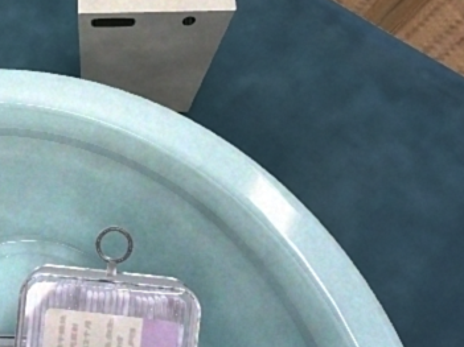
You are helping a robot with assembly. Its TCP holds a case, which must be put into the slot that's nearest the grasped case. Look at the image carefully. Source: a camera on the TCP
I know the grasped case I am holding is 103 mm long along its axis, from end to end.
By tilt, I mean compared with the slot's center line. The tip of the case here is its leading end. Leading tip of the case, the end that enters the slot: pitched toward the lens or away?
Toward the lens
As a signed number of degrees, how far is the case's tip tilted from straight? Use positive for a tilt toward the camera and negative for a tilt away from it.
+14°
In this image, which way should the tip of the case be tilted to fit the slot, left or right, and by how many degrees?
Left, 7 degrees
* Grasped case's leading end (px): (116, 226)
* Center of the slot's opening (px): (113, 22)
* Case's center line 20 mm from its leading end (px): (109, 286)
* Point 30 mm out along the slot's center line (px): (114, 95)
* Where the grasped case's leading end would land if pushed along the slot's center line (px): (113, 23)
